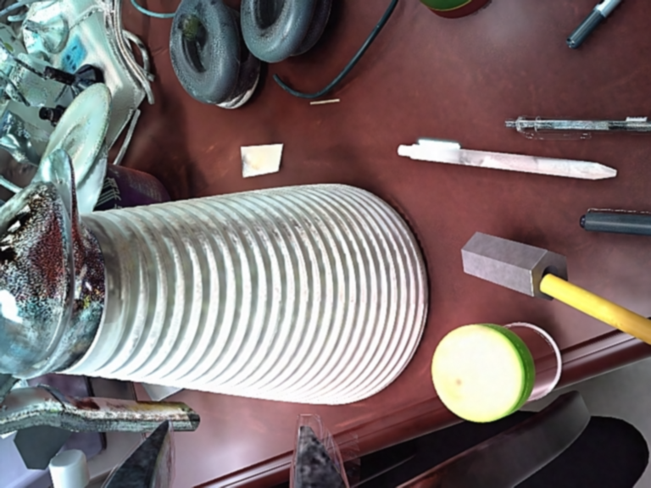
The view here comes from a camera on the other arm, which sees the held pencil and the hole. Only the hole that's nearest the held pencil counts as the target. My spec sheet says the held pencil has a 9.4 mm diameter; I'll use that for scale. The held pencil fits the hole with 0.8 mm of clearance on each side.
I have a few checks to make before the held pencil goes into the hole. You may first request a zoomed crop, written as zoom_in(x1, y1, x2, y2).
zoom_in(510, 230, 620, 340)
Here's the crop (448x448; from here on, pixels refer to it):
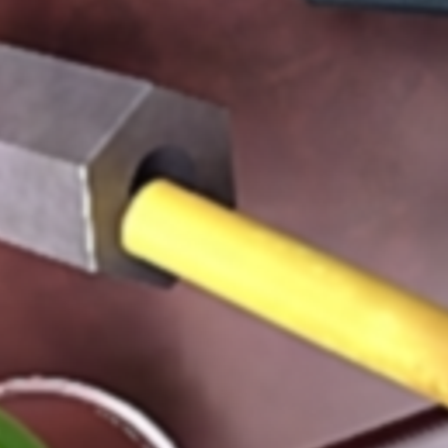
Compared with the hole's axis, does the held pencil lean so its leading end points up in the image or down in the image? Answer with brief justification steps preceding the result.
Leading end at (148, 216)
30 mm back along its center line: (378, 324)
If it were straight, that would be at (360, 284)
The difference has a component of 34.2 px down in the image
At about 9.17 px/mm, that's 34.2 / 9.17 = 3.7 mm
Its back end leans asin(3.7 / 30) = 7° that way, so its leading end points up in the image
Answer: Up
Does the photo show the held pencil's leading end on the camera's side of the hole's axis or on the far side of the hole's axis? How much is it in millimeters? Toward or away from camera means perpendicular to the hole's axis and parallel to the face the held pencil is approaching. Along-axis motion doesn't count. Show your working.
Leading end at (148, 216), hole at (162, 188)
Gap along the axis ≈ 2.9 mm
Pushed straight in, it lands at (129, 210)
Its miss has a component of 24.7 px towards the camera
Scale that way ≈ 5.86 px/mm
Offset = 24.7 / 5.86 = 4.2 mm
Answer: Camera's side, 4.2 mm
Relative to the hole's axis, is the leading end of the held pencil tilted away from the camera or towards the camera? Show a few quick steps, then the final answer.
Leading end at (148, 216)
30 mm back along its center line: (378, 324)
If it were straight, that would be at (360, 284)
The difference has a component of 36.5 px away from the camera
At about 6.03 px/mm, that's 36.5 / 6.03 = 6.1 mm
Its back end leans asin(6.1 / 30) = 12° that way, so its leading end points towards the camera
Answer: Towards
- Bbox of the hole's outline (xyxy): [128, 144, 195, 232]
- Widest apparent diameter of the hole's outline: 91 px
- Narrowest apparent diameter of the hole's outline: 63 px
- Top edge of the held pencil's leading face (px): (165, 180)
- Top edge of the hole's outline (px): (177, 145)
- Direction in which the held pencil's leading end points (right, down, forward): [-0.57, -0.35, 0.74]
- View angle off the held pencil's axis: 61 deg
